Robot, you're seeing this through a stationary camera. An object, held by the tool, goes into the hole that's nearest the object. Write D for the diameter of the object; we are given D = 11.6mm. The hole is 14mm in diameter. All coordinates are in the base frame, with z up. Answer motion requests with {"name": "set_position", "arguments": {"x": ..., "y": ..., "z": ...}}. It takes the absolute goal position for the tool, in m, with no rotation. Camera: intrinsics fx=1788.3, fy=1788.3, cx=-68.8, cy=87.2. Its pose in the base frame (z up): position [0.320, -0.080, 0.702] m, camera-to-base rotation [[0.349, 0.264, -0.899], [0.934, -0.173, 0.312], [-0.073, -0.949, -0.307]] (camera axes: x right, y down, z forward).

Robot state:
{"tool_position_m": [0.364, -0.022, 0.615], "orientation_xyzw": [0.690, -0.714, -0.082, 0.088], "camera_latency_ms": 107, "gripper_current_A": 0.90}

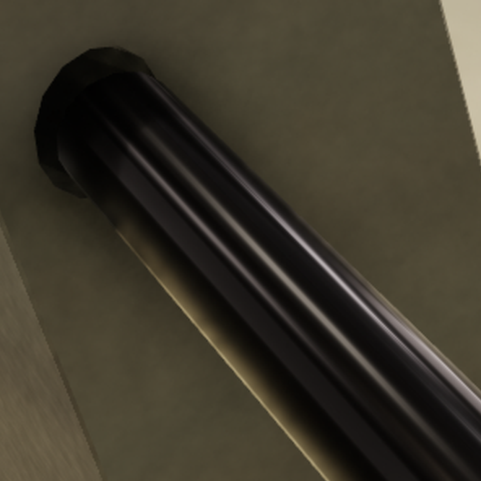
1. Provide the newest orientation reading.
[0.690, -0.714, -0.082, 0.088]
